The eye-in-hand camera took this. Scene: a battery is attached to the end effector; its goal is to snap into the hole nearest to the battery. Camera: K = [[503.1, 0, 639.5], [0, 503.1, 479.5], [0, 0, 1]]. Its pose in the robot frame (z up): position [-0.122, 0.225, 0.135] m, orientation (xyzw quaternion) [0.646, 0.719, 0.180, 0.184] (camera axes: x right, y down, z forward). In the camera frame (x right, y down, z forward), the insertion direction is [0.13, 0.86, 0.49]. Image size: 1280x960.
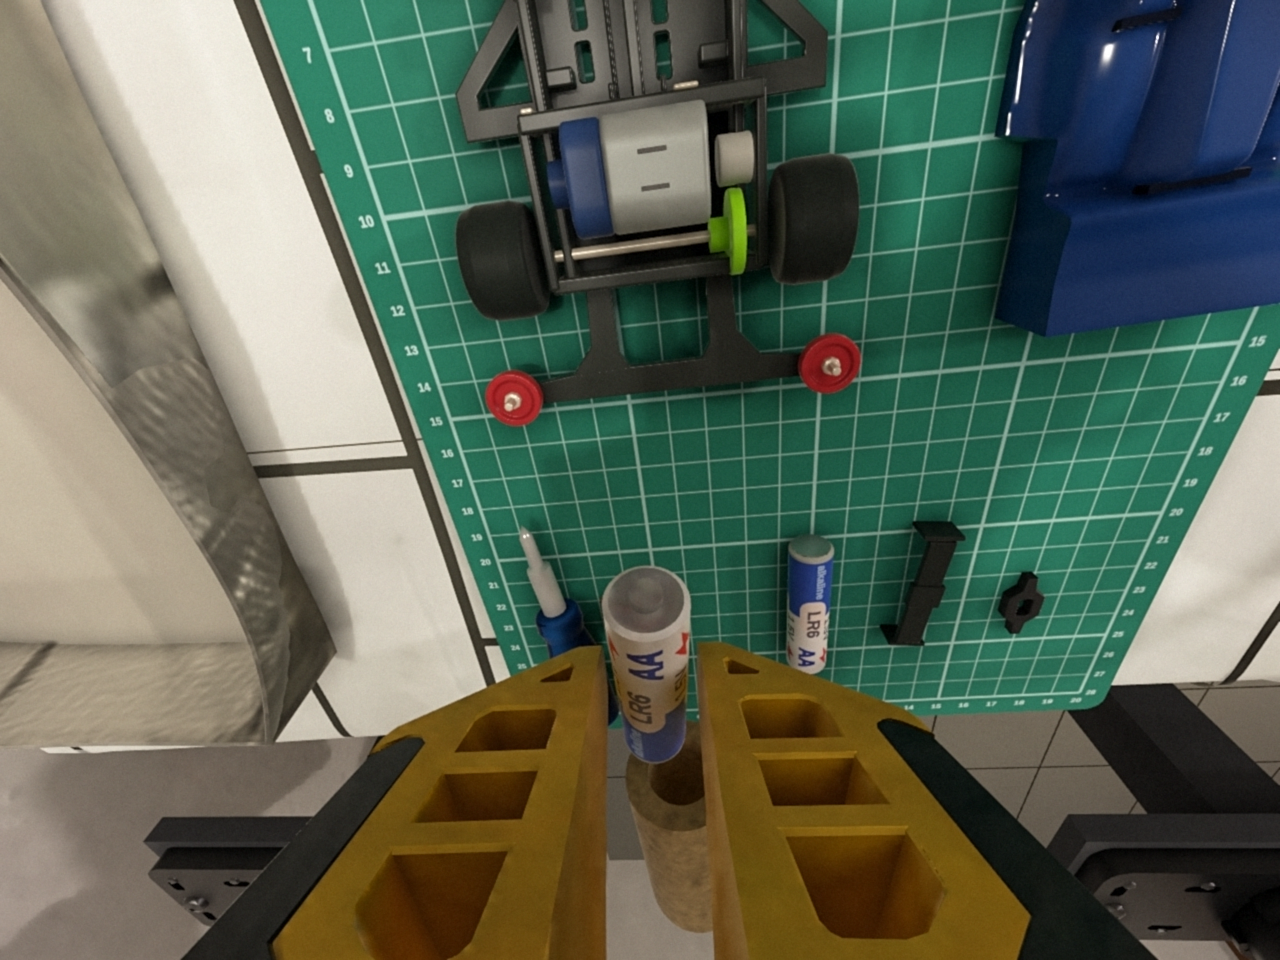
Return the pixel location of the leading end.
x=654, y=732
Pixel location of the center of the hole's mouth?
x=680, y=770
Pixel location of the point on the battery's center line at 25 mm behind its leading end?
x=651, y=676
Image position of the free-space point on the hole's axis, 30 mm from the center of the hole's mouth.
x=666, y=682
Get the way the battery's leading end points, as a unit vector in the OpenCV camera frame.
[0.05, 0.73, 0.68]
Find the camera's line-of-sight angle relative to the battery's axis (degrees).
20
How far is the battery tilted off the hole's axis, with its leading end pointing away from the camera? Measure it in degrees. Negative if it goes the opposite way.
14
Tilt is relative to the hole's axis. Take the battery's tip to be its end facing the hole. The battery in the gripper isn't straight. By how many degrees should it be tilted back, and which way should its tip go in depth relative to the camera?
14°, tip toward the camera
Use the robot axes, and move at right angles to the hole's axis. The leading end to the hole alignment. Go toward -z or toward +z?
-z
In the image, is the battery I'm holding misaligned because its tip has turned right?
No
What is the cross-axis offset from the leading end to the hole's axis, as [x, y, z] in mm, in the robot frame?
[-0.9, 3.9, -1.1]
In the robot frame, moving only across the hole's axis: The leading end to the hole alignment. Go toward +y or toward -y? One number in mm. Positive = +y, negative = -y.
3.9
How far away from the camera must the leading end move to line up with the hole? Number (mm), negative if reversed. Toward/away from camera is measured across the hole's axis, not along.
0.5
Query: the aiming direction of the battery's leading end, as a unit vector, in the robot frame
[0.96, 0.13, -0.23]
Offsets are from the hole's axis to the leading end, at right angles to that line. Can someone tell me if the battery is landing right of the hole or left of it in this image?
It's landing left of it.
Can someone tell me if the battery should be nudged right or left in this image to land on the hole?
It should be nudged right.
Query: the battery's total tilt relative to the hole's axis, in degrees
14
